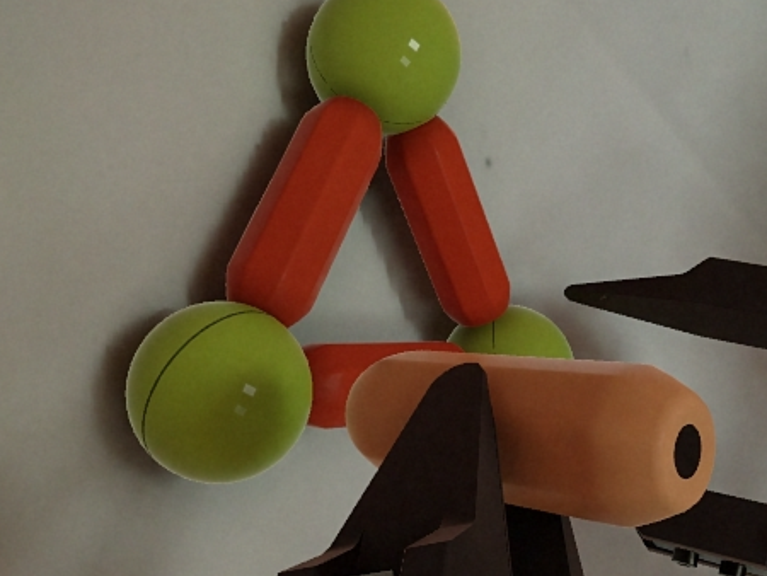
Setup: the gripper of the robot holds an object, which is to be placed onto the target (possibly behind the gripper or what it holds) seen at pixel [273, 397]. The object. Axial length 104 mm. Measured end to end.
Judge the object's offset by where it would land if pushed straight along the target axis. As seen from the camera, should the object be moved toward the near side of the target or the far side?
far
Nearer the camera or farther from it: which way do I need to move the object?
Farther from it.
